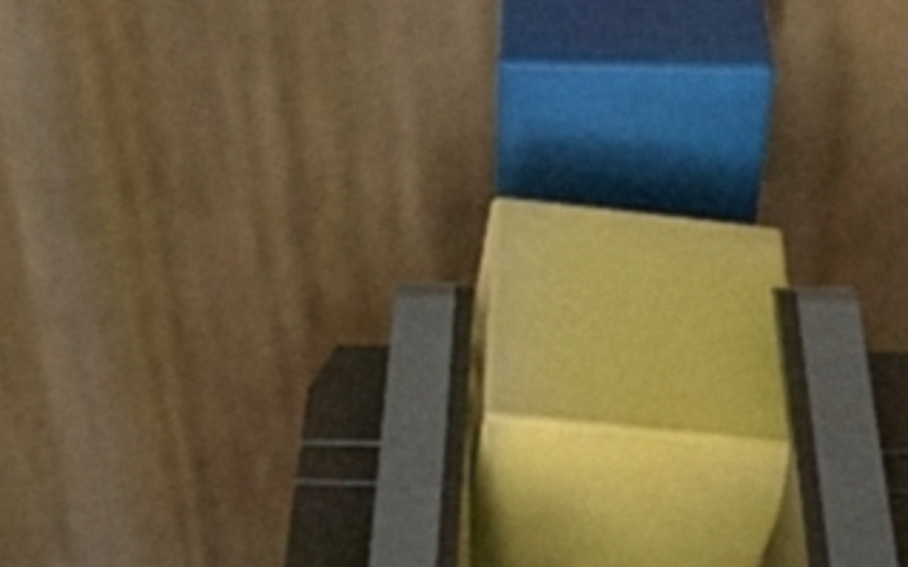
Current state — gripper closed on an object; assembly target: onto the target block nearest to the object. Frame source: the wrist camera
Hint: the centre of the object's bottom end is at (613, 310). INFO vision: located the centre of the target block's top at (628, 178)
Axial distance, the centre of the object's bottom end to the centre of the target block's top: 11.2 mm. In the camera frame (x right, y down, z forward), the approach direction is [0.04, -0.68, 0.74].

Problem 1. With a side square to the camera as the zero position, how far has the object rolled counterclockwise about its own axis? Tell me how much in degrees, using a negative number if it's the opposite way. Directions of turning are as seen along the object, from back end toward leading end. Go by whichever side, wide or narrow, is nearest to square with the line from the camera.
-11

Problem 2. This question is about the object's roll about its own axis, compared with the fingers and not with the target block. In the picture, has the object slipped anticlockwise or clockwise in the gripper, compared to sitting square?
clockwise

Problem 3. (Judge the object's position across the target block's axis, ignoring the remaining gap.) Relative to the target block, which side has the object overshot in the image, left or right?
Left

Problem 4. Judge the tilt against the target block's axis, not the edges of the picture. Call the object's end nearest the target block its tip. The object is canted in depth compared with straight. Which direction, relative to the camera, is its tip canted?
Toward the camera

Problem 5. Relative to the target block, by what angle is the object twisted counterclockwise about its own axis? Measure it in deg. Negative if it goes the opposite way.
-7

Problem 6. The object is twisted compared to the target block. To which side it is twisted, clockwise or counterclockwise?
Clockwise

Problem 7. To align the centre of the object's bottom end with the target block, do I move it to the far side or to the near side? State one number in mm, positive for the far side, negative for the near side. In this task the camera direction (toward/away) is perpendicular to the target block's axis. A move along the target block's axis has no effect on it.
-6.8

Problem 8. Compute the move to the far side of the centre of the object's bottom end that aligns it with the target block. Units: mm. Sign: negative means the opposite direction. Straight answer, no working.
-6.8

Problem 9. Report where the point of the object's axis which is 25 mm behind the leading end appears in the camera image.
(617, 524)

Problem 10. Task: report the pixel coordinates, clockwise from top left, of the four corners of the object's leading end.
(492, 192), (783, 225), (720, 414), (459, 387)

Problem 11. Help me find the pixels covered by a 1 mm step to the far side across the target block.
8.6

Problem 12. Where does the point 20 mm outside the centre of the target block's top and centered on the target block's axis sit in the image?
(633, 314)

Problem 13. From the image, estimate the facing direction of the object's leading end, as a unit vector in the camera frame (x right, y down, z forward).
[0.03, -0.75, 0.66]

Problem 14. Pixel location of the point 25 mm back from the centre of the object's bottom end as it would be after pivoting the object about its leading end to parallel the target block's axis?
(617, 503)

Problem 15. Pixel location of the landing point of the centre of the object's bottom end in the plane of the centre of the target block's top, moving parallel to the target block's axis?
(611, 236)
